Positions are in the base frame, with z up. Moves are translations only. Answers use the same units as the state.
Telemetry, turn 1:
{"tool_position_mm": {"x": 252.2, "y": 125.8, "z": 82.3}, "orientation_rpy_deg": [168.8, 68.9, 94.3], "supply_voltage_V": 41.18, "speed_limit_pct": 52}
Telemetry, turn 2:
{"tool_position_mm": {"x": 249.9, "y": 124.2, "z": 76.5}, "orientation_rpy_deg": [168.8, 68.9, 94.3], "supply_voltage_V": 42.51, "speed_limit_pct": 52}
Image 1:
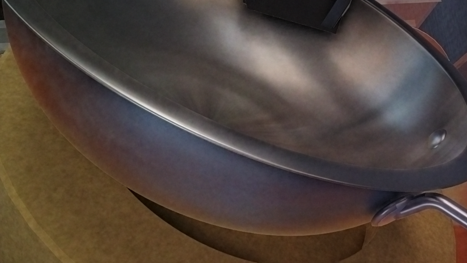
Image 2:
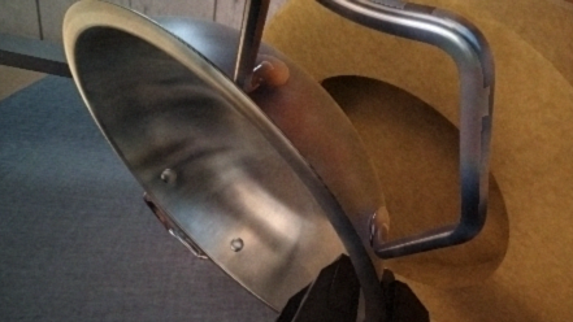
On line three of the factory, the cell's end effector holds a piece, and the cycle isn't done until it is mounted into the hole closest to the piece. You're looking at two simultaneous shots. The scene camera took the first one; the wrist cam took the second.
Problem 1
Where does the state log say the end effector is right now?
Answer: {"x": 249.9, "y": 124.2, "z": 76.5}
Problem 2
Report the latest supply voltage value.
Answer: 42.51 V
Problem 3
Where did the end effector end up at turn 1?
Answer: {"x": 252.2, "y": 125.8, "z": 82.3}
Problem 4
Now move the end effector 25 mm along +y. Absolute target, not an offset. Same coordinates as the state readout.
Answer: {"x": 249.9, "y": 149.2, "z": 76.5}
